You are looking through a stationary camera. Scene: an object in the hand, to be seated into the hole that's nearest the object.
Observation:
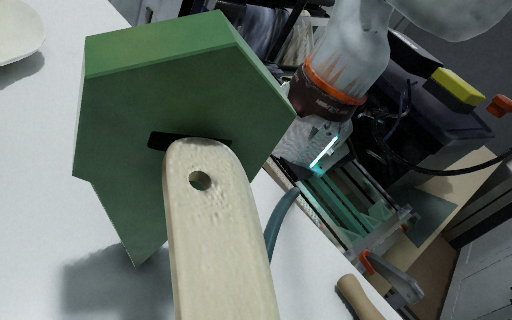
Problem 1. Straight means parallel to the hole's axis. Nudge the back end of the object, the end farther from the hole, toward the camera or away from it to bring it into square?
Toward the camera

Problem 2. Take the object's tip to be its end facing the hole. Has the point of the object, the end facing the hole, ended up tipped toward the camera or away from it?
Toward the camera

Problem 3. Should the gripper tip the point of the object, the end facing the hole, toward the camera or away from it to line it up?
Away from it

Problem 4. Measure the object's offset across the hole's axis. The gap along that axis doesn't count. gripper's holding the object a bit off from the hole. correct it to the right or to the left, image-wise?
to the left

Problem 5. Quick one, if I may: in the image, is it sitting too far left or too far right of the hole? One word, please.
right

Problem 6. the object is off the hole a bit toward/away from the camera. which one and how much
toward, 3 mm

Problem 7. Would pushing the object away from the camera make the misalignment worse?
No

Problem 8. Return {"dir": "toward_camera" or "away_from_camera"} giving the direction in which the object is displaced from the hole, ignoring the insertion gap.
{"dir": "toward_camera"}

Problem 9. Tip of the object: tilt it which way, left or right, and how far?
5° to the left

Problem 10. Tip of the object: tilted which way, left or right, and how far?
5° to the right

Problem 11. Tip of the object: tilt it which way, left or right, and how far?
5° to the left
